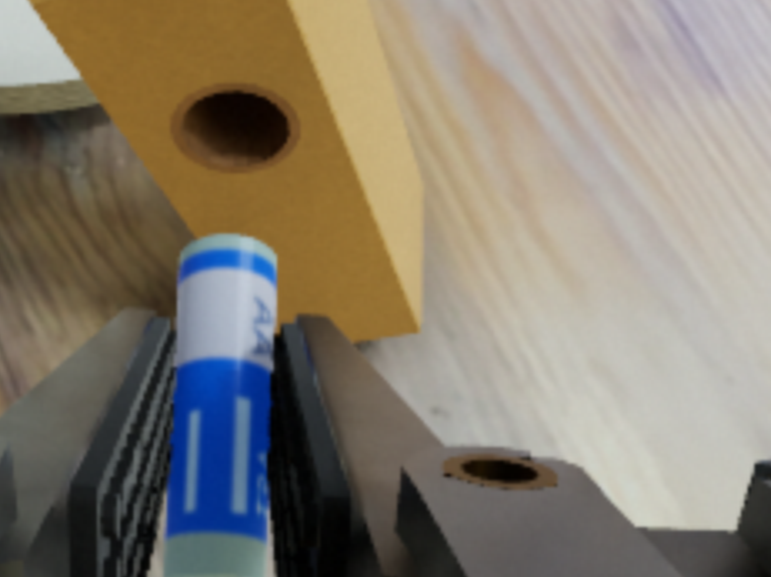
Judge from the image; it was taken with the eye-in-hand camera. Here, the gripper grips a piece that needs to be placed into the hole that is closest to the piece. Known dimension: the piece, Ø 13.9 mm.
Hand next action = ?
Tilt the piece's tail end 3 degrees nearer to the camera, pivoting on its leading end. Shift the piece 3.5 mm further from the camera. Then slide it straight in.
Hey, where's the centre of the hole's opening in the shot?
(235, 131)
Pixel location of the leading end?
(228, 258)
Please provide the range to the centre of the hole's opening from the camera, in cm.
16.1 cm
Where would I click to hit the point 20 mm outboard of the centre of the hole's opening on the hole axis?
(228, 248)
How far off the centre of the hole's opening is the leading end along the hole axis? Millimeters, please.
23.9 mm
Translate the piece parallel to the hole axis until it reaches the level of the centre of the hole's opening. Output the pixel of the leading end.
(236, 114)
